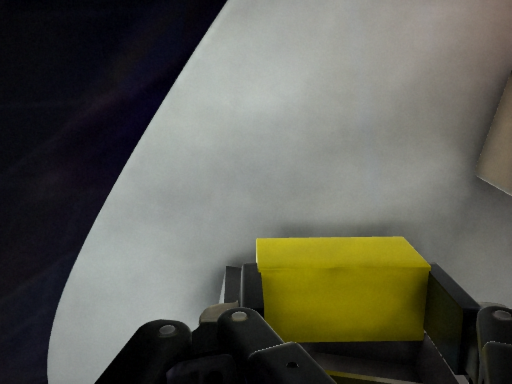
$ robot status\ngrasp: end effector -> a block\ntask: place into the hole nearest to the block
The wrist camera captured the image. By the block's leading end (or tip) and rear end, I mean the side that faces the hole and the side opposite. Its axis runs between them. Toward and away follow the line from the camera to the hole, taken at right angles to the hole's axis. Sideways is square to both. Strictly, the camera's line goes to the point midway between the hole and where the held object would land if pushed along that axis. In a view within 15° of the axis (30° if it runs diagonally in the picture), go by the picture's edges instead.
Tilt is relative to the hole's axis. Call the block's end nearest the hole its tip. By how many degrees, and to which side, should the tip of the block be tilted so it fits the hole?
11° to the left
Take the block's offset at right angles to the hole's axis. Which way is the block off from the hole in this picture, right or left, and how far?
Left, 14 mm
